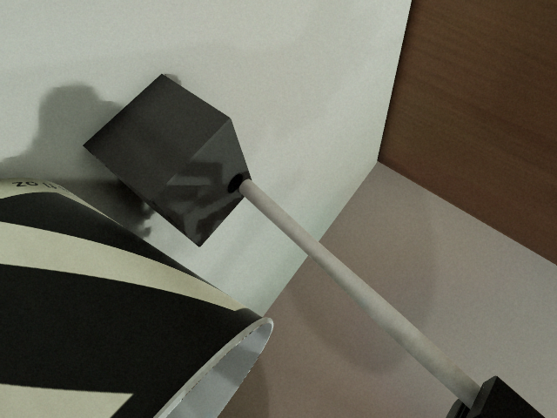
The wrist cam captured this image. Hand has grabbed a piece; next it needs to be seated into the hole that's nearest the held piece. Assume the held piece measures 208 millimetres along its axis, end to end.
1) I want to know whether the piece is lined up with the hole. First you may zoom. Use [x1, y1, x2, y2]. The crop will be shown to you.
[200, 130, 300, 230]
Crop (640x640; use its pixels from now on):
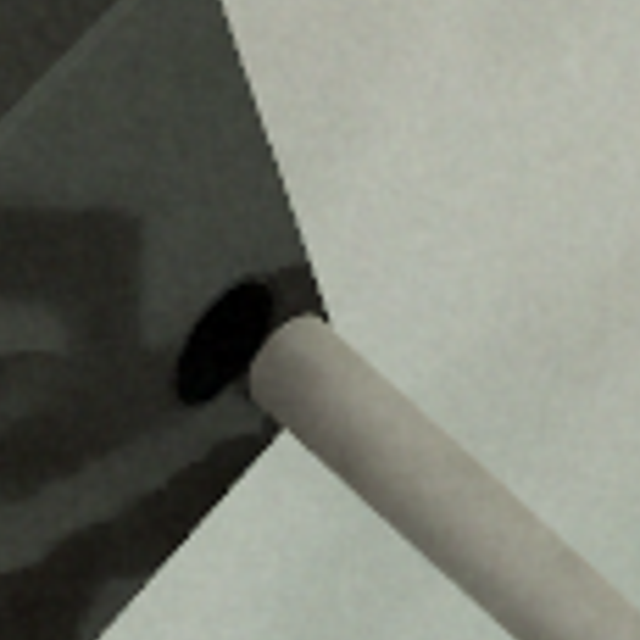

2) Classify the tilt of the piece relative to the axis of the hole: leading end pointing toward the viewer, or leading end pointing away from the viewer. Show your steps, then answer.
If it were straight, the piece would be seen about 66° from end-on
It's seen about 59° from end-on
Its back end leans 66 - 59 = 7° toward the viewer, so its leading end points away from the viewer
Answer: Away

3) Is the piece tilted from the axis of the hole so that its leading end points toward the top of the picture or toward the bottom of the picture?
Up

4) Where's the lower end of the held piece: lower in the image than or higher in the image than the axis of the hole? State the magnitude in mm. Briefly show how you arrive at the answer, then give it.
Leading end at [287, 359], hole at [223, 343]
Gap along the axis ≈ 5.0 mm
Pushed straight in, it lands at [236, 322]
Its miss has a component of 24.3 px toward the top of the picture
Scale that way ≈ 13.75 px/mm
Offset = 24.3 / 13.75 = 1.8 mm
Answer: Higher, 1.8 mm

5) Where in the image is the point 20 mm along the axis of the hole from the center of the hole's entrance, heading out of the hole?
[434, 495]

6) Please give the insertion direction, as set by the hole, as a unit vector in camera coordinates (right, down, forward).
[-0.78, -0.55, 0.30]

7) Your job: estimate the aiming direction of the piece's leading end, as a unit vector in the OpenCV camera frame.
[-0.67, -0.61, 0.42]

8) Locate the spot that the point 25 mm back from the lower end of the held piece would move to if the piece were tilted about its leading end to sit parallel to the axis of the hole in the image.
[560, 553]
